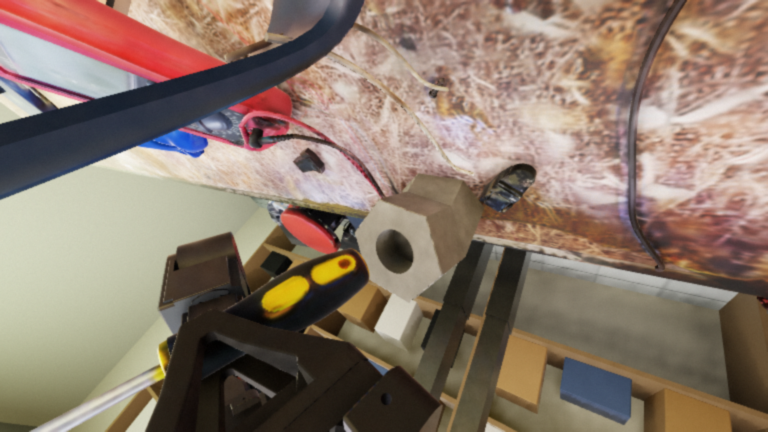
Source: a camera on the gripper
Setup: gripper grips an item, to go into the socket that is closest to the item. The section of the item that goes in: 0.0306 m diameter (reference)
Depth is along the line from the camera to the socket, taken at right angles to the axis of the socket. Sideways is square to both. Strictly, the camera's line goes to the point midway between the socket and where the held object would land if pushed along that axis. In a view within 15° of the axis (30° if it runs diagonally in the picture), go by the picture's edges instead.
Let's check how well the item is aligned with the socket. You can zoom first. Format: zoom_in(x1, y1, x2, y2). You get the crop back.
zoom_in(160, 70, 500, 410)
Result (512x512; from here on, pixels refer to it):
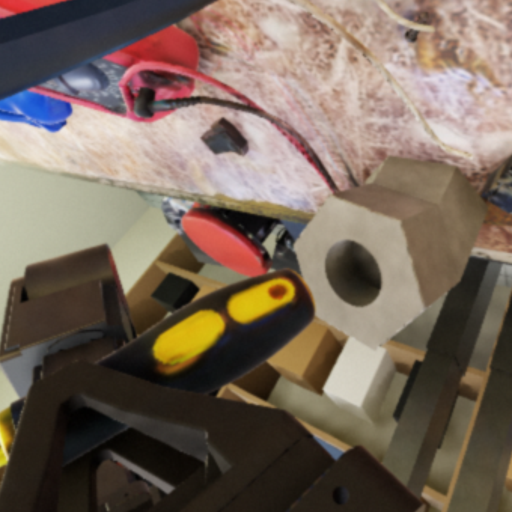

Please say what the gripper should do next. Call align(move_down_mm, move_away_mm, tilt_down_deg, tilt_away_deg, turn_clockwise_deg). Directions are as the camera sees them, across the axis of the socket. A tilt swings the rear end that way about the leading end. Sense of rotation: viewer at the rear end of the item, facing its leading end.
align(2.3, 2.8, -1, -17, 0)

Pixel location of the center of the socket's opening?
(351, 273)

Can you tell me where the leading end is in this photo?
(303, 292)

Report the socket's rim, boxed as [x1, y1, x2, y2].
[325, 239, 381, 306]

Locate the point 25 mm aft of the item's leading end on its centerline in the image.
(248, 321)

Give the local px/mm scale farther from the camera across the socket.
1.6

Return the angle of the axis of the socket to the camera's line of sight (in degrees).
41.7

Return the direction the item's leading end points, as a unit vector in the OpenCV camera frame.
[0.77, -0.34, 0.54]

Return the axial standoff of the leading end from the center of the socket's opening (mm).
35

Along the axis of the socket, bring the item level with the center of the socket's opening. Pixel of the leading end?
(353, 267)

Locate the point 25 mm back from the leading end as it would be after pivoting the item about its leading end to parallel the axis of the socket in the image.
(256, 316)

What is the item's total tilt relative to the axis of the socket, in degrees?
16.8
